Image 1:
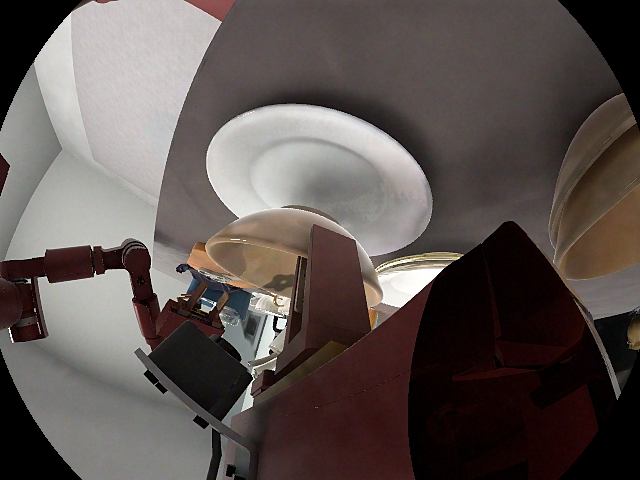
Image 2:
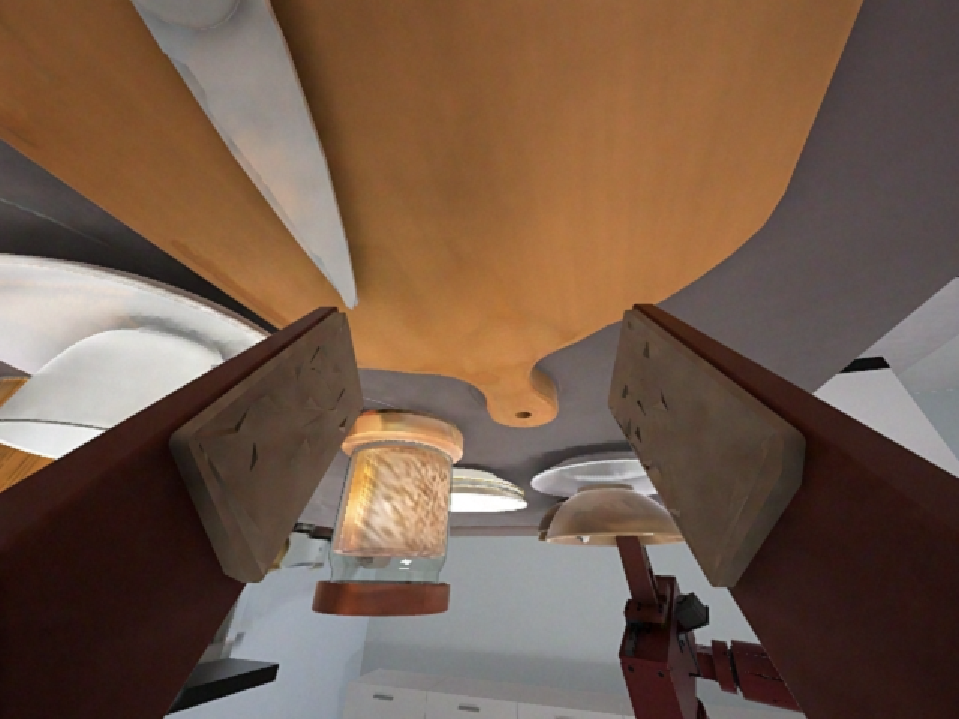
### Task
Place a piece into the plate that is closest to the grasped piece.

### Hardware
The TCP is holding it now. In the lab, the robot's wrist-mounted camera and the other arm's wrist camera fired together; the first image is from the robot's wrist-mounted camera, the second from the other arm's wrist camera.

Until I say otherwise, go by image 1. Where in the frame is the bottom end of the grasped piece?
(307, 226)
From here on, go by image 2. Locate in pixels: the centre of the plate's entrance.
(611, 483)
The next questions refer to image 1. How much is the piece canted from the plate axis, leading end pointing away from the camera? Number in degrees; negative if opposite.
0.1
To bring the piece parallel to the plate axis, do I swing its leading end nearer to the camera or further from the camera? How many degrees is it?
nearer, 0.1 deg
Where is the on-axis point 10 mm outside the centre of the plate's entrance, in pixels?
(307, 218)
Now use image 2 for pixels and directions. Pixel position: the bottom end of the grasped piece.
(604, 489)
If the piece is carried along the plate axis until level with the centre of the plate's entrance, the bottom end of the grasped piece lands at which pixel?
(603, 481)
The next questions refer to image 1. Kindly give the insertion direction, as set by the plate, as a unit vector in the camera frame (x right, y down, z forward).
[0.24, -0.88, 0.42]
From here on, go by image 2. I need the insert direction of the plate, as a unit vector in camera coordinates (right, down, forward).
[0.02, -0.84, 0.54]
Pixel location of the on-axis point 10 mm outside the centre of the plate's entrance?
(613, 492)
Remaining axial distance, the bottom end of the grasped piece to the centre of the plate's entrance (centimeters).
0.85 cm
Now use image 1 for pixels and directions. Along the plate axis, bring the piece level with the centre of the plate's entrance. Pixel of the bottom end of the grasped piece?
(310, 217)
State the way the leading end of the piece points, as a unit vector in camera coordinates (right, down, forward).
[0.24, -0.87, 0.42]
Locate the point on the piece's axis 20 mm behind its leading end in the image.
(301, 248)
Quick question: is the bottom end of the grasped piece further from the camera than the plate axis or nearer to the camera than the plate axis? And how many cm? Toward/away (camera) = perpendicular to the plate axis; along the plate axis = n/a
further, 1.49 cm
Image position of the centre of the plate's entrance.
(311, 208)
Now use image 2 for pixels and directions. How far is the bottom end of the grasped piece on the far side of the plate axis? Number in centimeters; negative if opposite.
-1.25
